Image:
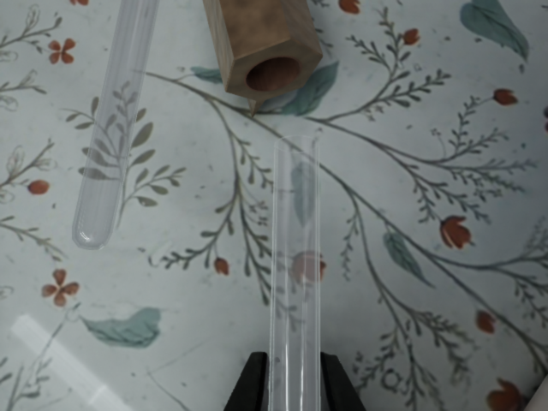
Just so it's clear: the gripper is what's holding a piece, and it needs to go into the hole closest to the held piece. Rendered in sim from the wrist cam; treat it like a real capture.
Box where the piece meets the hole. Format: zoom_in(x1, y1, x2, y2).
zoom_in(90, 0, 420, 330)
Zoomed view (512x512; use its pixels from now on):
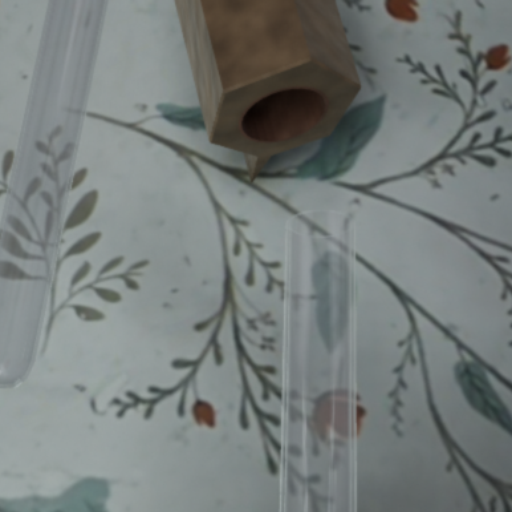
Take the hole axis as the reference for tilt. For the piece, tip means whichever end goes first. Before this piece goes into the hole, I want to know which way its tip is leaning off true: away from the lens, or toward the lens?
Away from the lens
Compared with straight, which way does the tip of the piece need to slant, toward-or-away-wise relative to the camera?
Toward the camera
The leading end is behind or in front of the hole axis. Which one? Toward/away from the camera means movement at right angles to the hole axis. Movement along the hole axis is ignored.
Behind
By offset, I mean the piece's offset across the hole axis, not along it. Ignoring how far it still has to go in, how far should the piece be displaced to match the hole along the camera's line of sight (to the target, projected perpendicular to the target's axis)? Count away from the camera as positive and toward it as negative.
-3.2 mm
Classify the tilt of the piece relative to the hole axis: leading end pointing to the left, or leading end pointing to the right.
Right
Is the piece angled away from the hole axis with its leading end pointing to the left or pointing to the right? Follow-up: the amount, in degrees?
Right, 14.9 degrees
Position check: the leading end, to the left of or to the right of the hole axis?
Right
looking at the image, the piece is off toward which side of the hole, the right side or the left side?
the right side
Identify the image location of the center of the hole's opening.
[283, 116]
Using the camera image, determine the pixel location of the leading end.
[320, 224]
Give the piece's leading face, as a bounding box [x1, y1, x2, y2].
[286, 209, 355, 237]
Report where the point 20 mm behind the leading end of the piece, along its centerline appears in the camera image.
[319, 325]
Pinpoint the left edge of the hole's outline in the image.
[242, 130]
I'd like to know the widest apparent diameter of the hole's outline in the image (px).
87 px
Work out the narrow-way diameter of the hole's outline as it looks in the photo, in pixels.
47 px
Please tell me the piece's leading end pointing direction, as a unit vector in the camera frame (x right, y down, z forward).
[0.02, -0.97, 0.22]
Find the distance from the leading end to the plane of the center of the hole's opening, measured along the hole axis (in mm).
22.0 mm
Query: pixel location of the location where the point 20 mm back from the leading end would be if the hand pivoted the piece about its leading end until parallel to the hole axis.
[347, 323]
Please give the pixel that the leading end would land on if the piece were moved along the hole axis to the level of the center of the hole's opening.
[292, 123]
